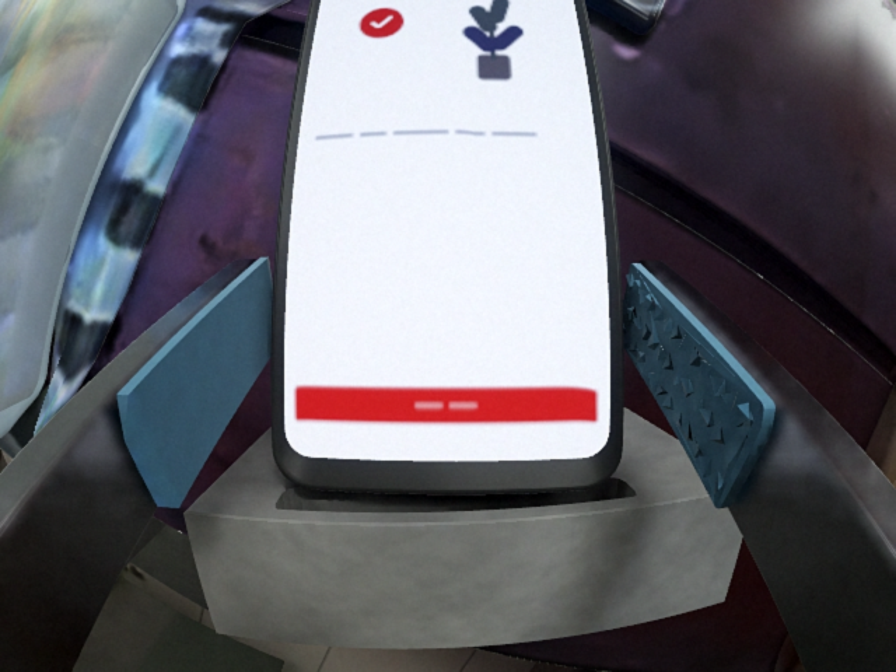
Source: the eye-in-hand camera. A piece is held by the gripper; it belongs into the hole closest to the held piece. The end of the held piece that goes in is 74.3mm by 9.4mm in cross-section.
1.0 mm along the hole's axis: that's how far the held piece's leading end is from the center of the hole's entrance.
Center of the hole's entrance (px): (459, 498)
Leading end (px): (446, 491)
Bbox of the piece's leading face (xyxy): [293, 482, 603, 497]
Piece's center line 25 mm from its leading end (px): (446, 373)
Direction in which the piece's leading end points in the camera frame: [0.00, 1.00, -0.06]
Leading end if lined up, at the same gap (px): (459, 494)
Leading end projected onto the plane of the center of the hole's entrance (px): (446, 495)
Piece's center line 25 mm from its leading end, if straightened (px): (445, 375)
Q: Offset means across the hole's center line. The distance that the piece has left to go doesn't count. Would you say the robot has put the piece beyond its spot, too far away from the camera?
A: Yes
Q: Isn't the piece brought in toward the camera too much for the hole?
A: No
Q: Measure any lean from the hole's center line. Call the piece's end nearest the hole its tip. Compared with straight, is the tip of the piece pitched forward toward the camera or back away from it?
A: The tip is pitched forward toward the camera.
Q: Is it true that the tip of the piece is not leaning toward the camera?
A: No
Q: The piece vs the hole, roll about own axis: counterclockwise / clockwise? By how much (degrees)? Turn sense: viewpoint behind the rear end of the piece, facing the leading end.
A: Clockwise, 4.1°
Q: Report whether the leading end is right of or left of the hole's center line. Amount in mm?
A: Left, 3 mm
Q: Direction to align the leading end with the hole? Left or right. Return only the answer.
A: Right
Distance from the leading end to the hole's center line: 3 mm
